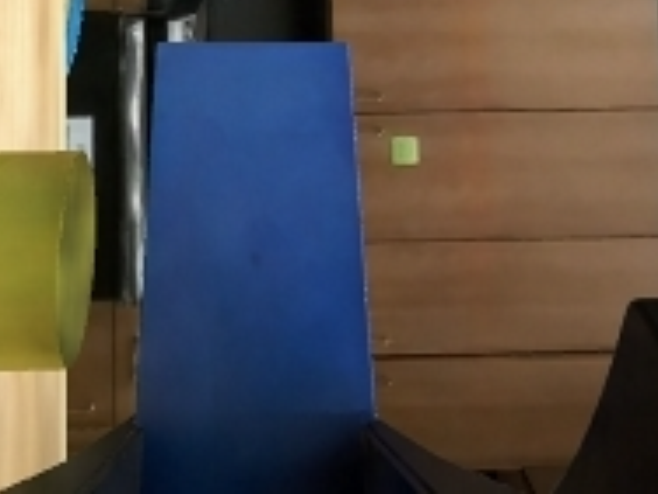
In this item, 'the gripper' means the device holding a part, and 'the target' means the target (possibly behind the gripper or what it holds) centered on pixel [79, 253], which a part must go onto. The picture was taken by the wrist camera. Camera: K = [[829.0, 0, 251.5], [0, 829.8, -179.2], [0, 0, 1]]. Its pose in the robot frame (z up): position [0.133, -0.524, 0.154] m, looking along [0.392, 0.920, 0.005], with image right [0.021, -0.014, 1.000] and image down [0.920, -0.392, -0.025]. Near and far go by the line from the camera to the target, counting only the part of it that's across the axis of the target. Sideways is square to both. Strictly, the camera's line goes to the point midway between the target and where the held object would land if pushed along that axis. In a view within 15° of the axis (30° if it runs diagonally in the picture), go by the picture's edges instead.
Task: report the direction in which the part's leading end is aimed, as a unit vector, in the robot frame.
[-0.02, 0.00, -1.00]
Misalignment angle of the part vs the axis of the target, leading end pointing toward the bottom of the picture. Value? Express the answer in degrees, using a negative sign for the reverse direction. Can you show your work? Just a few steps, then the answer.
Leading end at [161, 282]
30 mm back along its center line: [310, 281]
If it were straight, that would be at [310, 278]
The difference has a component of 2.9 px toward the bottom of the picture
At about 5.68 px/mm, that's 2.9 / 5.68 = 0.5 mm
Its tail end leans asin(0.5 / 30) = 1° that way, so its leading end points toward the top of the picture
=> -1
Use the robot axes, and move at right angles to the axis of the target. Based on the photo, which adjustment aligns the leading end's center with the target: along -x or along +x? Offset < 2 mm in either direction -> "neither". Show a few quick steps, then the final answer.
Move toward the bottom of the picture ≈ -5.4 mm, along [0.63, -0.78, 0.00]
Move to the far side ≈ -5.6 mm, along [0.78, 0.63, 0.00]
x: -5.4 × 0.63 + -5.6 × 0.78 = -7.8 mm
=> -x
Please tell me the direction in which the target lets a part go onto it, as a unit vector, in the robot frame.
[0.00, 0.00, -1.00]
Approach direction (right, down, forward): [-1.00, 0.02, 0.00]
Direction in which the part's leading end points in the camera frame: [-1.00, 0.00, -0.01]
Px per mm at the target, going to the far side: 1.0
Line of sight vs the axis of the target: 79°
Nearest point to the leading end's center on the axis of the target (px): [159, 251]
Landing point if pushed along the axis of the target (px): [82, 284]
